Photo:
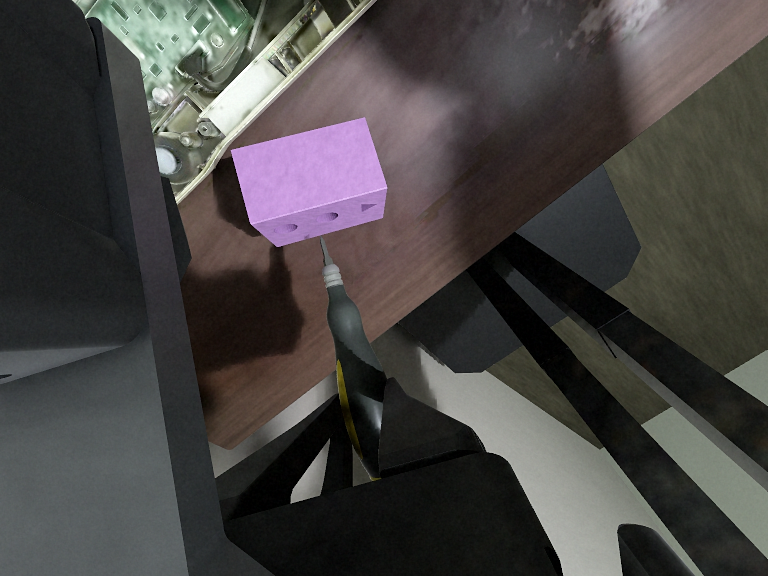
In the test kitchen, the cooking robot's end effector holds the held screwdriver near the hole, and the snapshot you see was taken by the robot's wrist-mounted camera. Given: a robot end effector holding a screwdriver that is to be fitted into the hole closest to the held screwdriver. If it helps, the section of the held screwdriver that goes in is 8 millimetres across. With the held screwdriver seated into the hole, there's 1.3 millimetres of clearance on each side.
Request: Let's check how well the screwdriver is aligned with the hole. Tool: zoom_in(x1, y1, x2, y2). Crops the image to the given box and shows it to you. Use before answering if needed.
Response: zoom_in(270, 180, 390, 300)
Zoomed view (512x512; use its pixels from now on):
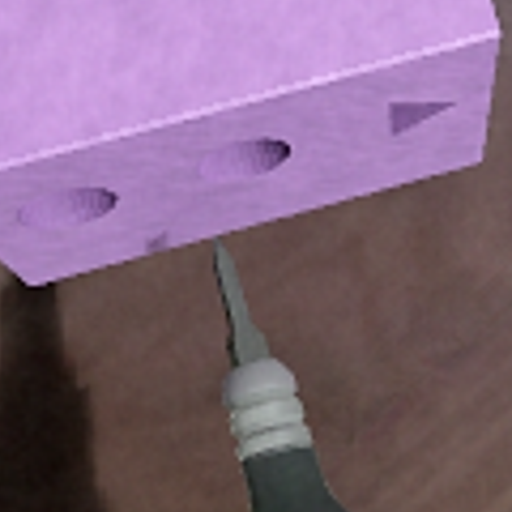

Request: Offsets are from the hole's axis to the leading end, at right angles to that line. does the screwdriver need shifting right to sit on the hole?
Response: yes

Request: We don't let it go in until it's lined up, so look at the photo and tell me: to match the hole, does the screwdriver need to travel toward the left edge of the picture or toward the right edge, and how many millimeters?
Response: Toward the right edge, 5.0 mm

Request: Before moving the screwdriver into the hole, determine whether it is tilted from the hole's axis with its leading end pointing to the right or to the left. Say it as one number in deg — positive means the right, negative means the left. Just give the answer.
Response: 0

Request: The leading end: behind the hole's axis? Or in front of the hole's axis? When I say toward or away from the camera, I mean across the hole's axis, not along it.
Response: Behind

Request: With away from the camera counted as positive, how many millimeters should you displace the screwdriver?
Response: -2.4 mm

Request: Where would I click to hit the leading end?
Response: (215, 237)

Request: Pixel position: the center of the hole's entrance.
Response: (242, 161)

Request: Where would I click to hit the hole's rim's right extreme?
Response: (291, 148)

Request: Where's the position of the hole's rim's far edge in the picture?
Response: (247, 178)

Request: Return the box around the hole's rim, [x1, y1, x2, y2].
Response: [193, 138, 291, 182]

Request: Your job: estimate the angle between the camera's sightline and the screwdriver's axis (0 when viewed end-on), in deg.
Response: 71

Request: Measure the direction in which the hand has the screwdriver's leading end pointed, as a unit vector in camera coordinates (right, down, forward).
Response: [-0.29, -0.95, 0.11]

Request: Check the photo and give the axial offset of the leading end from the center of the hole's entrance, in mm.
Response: 6.6

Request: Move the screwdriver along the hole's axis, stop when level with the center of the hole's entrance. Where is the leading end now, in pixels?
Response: (199, 180)

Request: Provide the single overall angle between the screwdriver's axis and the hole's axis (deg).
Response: 0
